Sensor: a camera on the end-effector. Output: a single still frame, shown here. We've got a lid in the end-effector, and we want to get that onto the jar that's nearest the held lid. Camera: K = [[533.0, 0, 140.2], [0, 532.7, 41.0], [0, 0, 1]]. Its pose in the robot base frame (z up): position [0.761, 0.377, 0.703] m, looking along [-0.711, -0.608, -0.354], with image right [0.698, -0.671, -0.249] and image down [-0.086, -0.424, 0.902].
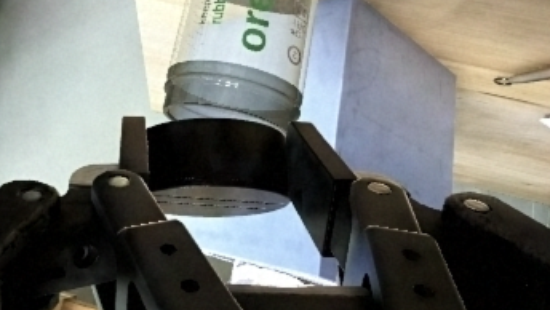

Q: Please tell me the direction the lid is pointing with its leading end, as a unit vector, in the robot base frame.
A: [-0.24, 0.08, -0.97]

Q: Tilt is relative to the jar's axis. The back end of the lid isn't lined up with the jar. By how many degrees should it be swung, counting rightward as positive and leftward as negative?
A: -13°

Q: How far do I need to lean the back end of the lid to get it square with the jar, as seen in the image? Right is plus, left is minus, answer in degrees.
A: -13°

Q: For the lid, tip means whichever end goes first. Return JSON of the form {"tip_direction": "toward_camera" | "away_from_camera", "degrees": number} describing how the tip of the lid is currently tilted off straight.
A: {"tip_direction": "away_from_camera", "degrees": 5}

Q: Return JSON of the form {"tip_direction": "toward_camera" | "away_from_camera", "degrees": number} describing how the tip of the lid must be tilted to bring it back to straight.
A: {"tip_direction": "toward_camera", "degrees": 5}

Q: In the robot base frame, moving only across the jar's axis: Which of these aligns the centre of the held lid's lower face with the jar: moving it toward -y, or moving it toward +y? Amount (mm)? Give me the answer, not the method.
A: -y, 5.6 mm

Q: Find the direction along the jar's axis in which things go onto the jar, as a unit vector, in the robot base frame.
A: [0.00, 0.00, -1.00]

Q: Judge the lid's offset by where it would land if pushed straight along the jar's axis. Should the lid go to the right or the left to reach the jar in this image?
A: The right

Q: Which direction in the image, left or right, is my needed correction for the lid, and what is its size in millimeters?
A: Right, 4.3 mm

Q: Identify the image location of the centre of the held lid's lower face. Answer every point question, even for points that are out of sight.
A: (208, 142)

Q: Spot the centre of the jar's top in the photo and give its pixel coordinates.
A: (225, 126)

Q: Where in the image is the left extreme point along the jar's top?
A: (161, 111)

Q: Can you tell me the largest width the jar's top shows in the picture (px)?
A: 133 px

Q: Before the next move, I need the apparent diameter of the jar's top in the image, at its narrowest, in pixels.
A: 33 px

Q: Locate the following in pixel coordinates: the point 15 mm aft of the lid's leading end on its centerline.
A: (210, 188)

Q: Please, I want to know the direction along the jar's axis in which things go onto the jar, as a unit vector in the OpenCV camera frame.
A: [0.25, -0.90, 0.35]

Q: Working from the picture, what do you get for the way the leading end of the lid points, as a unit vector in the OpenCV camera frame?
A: [0.02, -0.88, 0.47]

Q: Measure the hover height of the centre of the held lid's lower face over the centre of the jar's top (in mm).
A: 7.6 mm

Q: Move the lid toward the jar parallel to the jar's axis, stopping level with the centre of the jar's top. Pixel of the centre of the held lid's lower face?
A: (213, 120)

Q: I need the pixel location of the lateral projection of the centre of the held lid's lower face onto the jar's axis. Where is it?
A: (220, 148)
